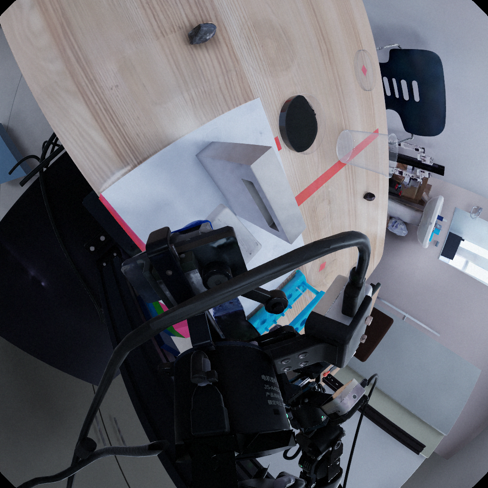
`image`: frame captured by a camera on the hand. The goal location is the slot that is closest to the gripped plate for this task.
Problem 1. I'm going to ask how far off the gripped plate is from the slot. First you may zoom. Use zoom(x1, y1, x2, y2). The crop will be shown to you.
zoom(190, 150, 300, 260)
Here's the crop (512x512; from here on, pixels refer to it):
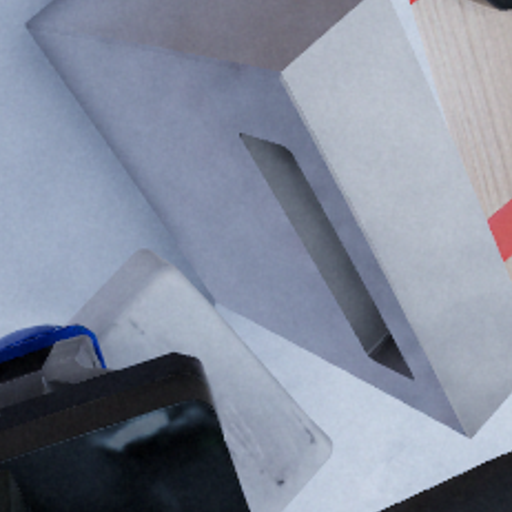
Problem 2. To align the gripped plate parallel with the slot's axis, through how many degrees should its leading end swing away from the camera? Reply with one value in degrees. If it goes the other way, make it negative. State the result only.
+5.9
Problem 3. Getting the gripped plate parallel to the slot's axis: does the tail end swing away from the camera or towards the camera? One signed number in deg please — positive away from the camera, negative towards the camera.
-5.9
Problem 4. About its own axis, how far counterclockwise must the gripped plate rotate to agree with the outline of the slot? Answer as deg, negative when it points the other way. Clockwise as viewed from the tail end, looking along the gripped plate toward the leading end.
-4.5
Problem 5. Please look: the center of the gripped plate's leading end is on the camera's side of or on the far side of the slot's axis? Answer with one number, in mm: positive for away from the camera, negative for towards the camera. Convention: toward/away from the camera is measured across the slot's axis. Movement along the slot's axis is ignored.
+11.4
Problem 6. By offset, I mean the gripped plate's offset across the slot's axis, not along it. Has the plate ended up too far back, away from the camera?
Yes
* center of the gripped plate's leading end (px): [249, 351]
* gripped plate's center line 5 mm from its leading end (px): [232, 369]
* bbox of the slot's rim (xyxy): [236, 131, 417, 383]
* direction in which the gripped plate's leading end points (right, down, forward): [0.68, -0.73, 0.07]
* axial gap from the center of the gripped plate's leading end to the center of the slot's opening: 21.1 mm
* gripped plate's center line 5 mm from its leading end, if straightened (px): [232, 369]
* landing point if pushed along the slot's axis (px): [321, 278]
